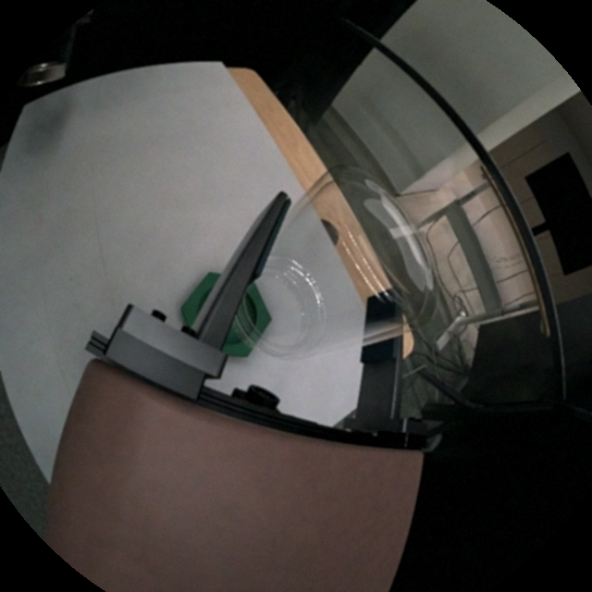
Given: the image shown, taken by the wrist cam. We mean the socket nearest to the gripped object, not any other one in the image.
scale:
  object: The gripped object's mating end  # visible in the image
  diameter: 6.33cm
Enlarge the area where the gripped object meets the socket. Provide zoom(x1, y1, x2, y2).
zoom(100, 130, 460, 490)
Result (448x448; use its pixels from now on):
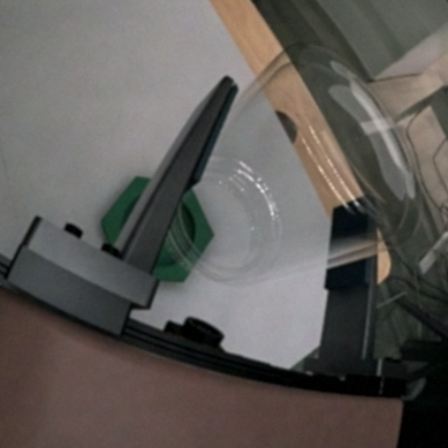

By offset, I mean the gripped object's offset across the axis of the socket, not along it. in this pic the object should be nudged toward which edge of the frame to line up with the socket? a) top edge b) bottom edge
a

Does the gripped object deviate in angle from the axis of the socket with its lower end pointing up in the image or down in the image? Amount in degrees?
8 degrees down

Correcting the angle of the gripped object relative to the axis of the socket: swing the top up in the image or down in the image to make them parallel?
down

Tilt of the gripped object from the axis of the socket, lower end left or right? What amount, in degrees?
12 degrees left

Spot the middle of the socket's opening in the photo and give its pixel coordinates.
(158, 228)

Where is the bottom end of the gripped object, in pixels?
(210, 226)

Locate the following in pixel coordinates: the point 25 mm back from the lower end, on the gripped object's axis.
(236, 210)

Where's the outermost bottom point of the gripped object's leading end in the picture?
(213, 281)

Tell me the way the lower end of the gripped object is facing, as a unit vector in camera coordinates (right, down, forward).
[-0.59, 0.35, 0.73]

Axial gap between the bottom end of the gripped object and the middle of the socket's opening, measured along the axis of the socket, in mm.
Unclear when looking along the axis: probably 89 to 115 mm. A look from the side would settle it.

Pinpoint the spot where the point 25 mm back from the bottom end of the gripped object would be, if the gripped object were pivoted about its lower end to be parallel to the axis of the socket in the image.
(226, 216)

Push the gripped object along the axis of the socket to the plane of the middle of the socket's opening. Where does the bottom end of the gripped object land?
(176, 247)

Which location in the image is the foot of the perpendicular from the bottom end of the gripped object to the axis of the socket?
(183, 196)
